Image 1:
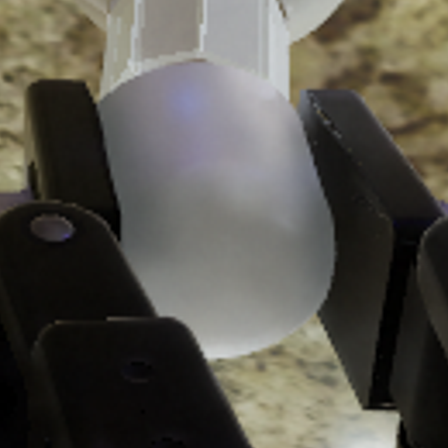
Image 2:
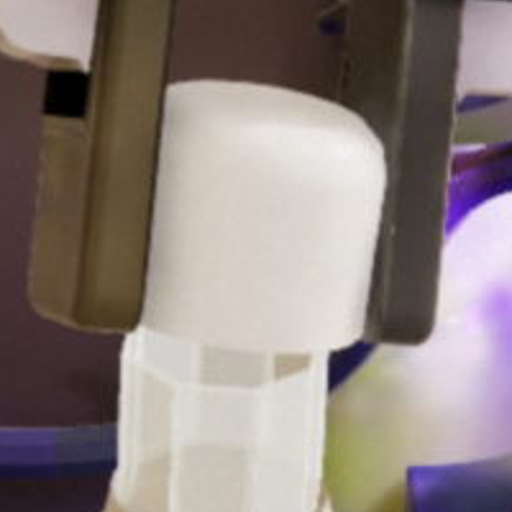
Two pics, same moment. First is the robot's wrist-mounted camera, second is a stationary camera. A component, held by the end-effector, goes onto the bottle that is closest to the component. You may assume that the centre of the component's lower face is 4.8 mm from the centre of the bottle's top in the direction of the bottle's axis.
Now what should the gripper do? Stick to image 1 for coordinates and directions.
Swing the component's back end 11 degrees left and 9 degrees away from the camera, pivoting on its leading end. Shift the component 2 mm towards the camera. Then push it straight on.
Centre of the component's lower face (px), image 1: [187, 157]
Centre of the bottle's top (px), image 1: [192, 118]
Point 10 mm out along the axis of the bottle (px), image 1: [188, 178]
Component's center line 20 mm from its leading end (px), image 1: [214, 270]
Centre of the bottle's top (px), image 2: [226, 343]
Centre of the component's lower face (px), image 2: [230, 312]
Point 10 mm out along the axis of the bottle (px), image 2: [228, 261]
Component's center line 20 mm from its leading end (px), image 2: [259, 133]
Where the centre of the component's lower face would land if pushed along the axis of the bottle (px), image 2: [229, 352]
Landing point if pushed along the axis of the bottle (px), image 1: [189, 129]
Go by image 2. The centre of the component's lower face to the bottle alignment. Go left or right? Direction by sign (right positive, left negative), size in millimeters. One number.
0
